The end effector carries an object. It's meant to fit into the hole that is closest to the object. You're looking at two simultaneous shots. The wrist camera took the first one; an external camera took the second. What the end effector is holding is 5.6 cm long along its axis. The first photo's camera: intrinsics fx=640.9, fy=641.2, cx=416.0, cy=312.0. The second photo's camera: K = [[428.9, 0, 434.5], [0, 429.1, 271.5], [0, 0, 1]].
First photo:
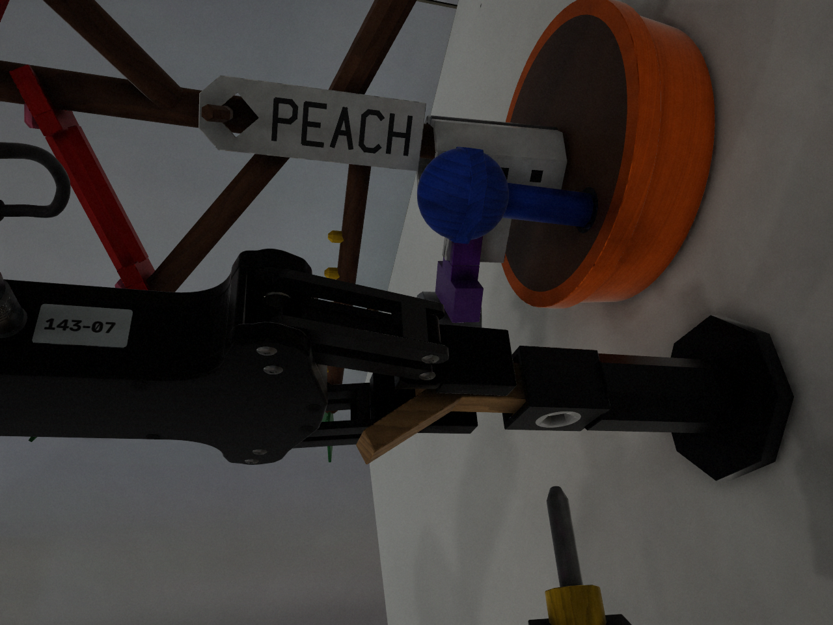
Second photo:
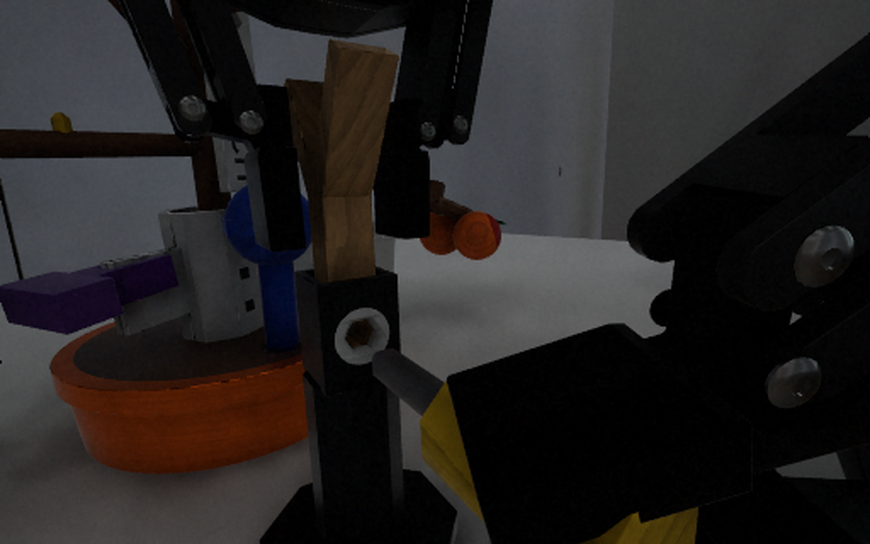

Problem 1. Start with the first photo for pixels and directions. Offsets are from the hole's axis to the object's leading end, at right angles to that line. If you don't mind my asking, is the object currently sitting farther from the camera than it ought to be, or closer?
farther
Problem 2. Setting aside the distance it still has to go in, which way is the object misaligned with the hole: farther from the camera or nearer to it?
Farther
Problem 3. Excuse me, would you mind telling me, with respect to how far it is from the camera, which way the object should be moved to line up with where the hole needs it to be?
Nearer the camera
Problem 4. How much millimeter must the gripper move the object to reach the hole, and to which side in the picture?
4.5 mm to the right
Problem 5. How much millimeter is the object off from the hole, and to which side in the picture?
4.5 mm to the left
